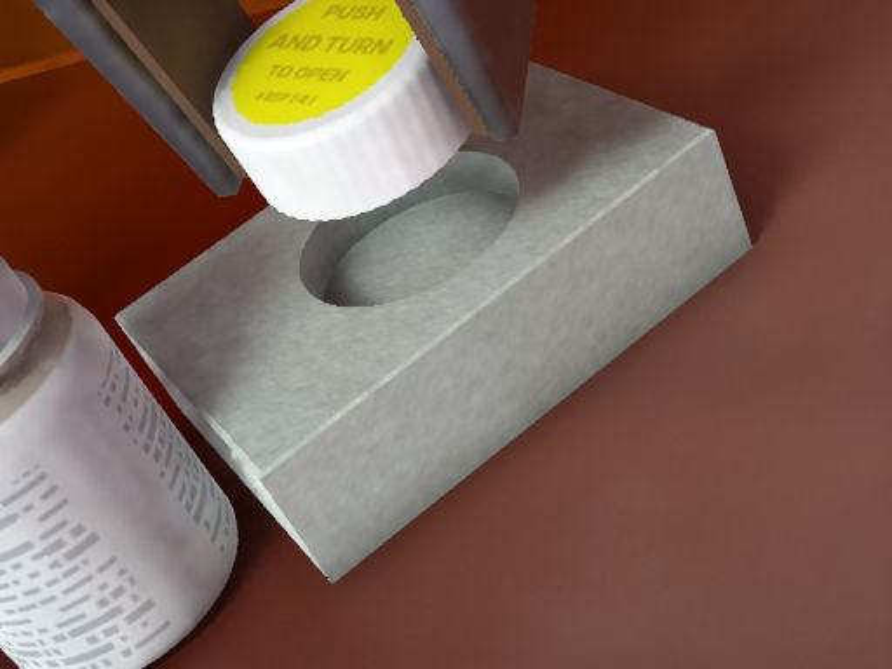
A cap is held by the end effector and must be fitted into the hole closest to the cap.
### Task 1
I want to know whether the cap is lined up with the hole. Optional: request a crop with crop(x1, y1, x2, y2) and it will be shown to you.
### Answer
crop(150, 0, 690, 540)
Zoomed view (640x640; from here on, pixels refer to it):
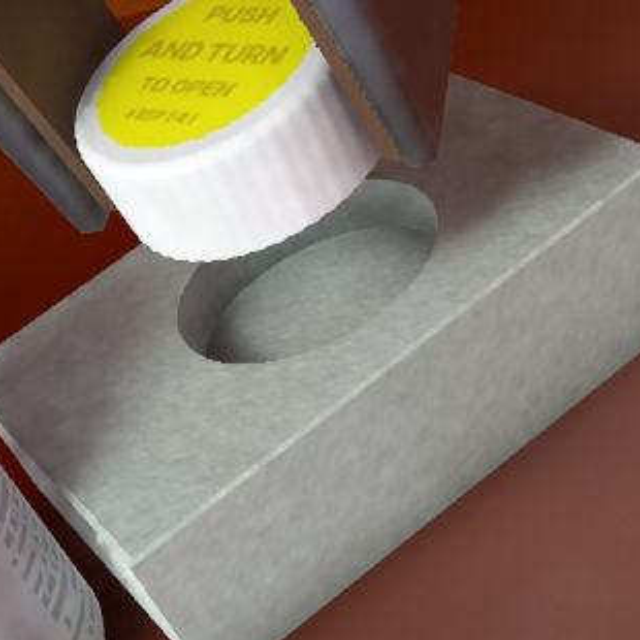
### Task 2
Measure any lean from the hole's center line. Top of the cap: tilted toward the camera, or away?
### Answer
Toward
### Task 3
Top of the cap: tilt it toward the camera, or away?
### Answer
Away
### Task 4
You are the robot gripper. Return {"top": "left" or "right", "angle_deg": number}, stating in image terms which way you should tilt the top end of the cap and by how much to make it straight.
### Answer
{"top": "right", "angle_deg": 3.6}
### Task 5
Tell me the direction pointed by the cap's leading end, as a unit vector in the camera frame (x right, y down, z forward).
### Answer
[0.40, 0.62, 0.67]
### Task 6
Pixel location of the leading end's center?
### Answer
[260, 151]
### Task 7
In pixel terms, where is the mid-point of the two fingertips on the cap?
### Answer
[265, 118]
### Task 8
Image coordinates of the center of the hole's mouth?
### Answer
[305, 266]
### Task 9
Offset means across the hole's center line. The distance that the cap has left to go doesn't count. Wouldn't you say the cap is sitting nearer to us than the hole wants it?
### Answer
Yes
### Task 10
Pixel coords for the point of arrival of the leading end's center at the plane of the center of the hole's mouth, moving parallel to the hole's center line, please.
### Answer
[336, 301]
